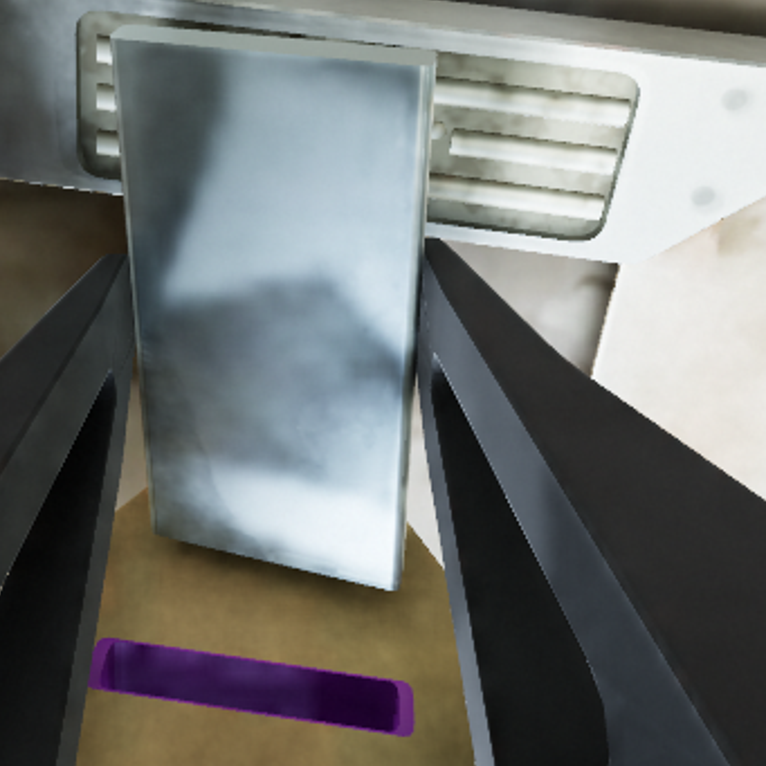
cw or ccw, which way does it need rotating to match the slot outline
ccw
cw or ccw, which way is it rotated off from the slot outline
cw
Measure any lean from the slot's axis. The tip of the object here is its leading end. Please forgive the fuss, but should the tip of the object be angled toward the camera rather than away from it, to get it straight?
Yes
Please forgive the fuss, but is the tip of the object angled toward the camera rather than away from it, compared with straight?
No
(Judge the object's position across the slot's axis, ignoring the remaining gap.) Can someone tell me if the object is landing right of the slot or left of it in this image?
It's landing right of it.
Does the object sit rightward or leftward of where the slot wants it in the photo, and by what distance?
Rightward, 2.3 mm
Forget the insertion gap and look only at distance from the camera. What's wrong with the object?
Too far from the camera.
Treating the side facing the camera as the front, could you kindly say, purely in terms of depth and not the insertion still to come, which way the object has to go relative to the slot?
Toward the front
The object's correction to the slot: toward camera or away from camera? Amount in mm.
Toward camera, 16.8 mm.
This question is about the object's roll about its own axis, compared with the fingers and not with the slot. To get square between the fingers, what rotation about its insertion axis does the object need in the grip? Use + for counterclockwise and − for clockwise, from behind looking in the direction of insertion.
15°
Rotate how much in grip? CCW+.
+15°
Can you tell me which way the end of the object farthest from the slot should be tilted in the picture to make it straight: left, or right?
Right
